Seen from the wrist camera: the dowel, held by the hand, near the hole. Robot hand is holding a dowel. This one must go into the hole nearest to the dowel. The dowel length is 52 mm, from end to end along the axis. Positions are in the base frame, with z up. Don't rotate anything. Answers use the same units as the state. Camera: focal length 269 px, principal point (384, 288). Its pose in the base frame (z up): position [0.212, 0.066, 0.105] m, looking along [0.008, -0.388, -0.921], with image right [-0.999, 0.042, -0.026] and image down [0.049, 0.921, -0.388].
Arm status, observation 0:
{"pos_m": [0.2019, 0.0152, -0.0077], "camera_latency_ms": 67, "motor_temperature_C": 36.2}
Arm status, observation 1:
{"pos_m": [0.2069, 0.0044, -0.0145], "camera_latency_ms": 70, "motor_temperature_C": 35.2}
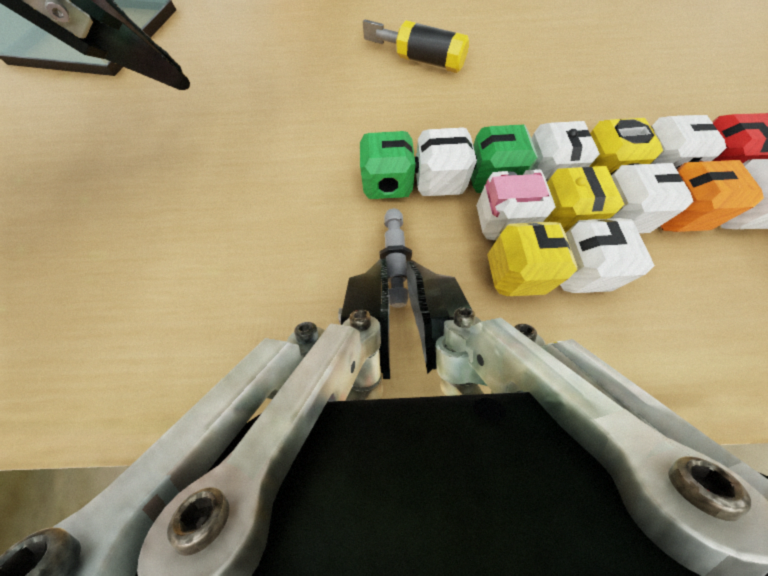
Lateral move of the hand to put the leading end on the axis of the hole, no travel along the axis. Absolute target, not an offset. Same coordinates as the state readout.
[0.2087, 0.0045, -0.0122]
